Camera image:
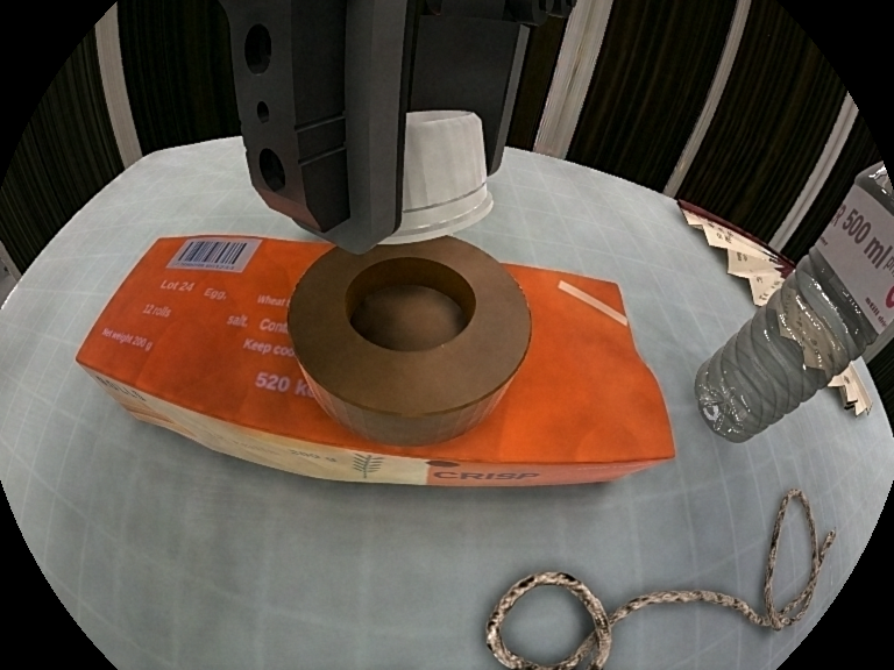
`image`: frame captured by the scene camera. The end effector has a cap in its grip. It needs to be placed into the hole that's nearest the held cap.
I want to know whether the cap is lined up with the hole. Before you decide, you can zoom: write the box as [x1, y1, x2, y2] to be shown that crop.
[230, 0, 590, 360]
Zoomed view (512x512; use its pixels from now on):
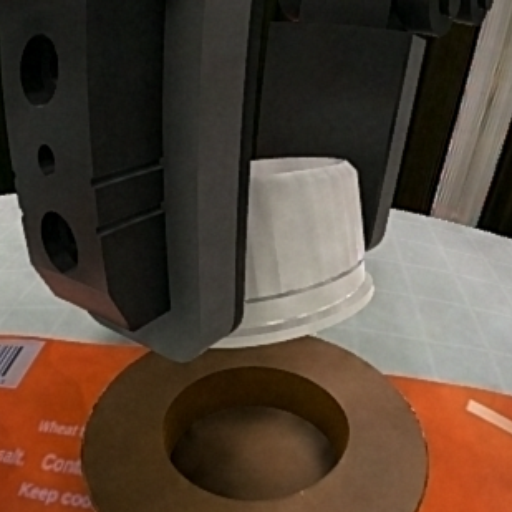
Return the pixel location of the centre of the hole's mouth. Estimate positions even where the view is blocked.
(257,424)
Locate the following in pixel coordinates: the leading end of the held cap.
(263,297)
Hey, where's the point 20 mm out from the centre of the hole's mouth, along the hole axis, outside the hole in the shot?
(264,333)
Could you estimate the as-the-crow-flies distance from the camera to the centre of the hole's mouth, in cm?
8.4 cm
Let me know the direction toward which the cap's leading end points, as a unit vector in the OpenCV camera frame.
[0.07, 0.72, 0.69]
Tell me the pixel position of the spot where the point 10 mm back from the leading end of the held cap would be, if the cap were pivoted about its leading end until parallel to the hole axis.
(269,233)
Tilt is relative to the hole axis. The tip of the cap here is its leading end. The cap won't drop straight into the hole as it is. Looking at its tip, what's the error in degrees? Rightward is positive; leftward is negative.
+11.3°
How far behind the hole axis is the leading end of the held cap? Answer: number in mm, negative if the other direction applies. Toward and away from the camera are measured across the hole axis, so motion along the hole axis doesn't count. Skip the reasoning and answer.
0
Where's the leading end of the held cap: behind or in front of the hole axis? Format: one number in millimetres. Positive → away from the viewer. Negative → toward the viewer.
0
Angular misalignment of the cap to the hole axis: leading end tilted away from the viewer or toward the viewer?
Toward
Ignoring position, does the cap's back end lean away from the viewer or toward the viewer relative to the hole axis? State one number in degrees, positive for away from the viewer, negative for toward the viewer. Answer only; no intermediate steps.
8.7
